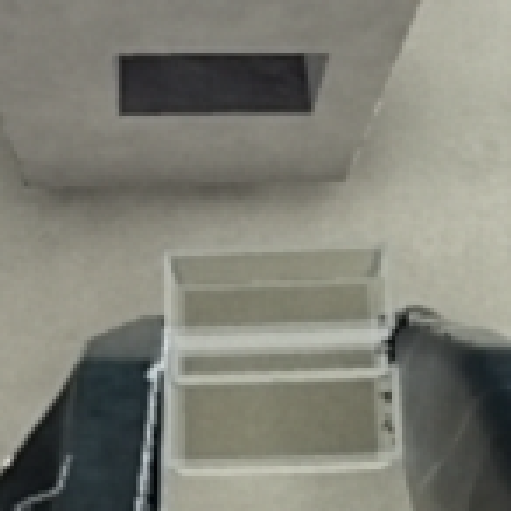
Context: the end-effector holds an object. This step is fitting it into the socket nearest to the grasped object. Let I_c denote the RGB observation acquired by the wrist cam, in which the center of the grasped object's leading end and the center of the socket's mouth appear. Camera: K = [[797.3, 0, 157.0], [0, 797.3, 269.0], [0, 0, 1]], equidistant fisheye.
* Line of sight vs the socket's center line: 57°
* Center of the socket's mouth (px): (218, 85)
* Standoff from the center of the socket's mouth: 26.7 mm
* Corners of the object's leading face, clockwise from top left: (164, 249), (387, 239), (373, 276), (177, 284)
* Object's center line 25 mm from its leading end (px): (282, 447)
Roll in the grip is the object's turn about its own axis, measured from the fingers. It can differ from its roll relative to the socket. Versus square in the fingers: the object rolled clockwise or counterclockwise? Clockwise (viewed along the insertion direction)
Counterclockwise
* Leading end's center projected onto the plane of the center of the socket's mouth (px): (262, 97)
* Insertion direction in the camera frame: [-0.01, -0.94, 0.34]
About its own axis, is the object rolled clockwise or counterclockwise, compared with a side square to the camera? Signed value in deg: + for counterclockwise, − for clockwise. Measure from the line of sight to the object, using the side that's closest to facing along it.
-1
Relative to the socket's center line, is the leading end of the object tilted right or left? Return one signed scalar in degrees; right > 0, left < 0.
+1
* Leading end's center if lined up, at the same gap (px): (228, 255)
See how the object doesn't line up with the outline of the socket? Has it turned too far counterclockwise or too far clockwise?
counterclockwise
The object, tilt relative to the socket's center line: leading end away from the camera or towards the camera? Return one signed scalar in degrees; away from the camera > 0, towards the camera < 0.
-1
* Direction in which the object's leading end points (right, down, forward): [0.00, -0.95, 0.32]
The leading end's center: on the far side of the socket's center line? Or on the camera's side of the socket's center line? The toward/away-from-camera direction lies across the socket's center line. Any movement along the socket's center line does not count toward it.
Far side
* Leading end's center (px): (275, 263)
